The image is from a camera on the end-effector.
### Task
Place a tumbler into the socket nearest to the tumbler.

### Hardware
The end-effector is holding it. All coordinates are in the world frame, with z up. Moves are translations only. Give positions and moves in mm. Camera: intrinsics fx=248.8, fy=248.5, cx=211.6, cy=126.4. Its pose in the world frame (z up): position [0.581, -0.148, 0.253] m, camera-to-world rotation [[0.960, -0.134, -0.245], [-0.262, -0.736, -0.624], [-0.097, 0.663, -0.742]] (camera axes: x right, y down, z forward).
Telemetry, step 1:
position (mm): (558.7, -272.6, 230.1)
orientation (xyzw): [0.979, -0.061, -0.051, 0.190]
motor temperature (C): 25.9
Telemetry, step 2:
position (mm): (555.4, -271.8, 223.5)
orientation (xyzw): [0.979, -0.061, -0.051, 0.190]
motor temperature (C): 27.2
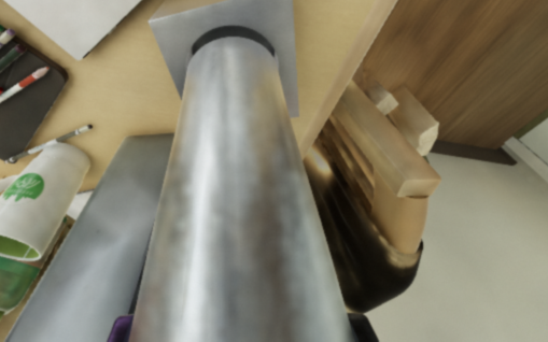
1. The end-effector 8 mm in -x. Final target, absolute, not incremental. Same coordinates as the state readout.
(547.4, -271.8, 223.5)
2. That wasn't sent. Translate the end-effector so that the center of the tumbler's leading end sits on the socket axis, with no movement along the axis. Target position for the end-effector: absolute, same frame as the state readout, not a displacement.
(554.6, -272.0, 223.5)
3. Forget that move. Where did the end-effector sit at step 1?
(558.7, -272.6, 230.1)
